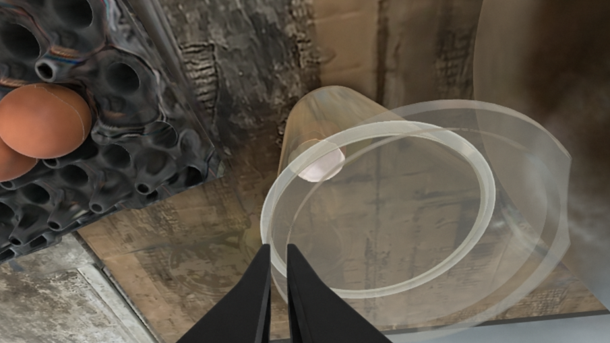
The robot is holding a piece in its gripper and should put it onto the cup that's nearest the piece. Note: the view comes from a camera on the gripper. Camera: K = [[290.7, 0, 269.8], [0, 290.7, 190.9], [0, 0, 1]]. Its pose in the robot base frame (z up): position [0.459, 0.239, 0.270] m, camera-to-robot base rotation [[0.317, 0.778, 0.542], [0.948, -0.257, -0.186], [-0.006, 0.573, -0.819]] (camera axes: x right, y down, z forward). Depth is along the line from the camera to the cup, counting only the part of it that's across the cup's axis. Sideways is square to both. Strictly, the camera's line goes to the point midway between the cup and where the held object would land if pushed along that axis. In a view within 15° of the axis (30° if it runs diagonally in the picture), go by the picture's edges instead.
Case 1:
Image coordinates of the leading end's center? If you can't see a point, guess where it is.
(409, 246)

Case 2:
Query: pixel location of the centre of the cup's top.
(373, 231)

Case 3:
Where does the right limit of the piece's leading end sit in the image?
(573, 184)

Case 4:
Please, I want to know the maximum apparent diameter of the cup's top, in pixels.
242 px

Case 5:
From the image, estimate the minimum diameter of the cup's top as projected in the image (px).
166 px

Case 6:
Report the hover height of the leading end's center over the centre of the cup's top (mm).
22.4 mm

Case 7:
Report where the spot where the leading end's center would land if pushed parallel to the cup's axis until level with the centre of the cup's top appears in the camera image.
(390, 210)

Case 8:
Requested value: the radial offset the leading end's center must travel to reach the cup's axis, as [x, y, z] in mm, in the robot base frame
[10.5, -9.1, 0.0]

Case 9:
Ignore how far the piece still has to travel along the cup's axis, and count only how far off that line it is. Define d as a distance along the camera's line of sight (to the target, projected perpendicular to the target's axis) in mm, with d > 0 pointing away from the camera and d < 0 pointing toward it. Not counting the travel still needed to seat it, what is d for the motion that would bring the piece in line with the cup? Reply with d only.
8.5

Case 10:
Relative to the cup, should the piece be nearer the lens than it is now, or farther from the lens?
Farther

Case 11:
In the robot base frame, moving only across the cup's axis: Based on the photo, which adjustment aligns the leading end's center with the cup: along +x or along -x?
+x

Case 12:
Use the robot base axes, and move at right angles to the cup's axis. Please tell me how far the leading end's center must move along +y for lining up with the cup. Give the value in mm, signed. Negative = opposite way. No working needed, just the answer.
-9.1

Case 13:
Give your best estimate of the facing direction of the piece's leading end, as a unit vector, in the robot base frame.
[0.09, -0.02, -1.00]

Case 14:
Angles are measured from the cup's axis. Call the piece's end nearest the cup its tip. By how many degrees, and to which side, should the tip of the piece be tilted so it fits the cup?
2° to the right

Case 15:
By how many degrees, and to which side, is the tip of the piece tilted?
2° to the left

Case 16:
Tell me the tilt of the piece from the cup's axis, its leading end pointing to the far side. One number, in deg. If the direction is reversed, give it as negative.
5

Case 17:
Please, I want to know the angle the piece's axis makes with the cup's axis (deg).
5°
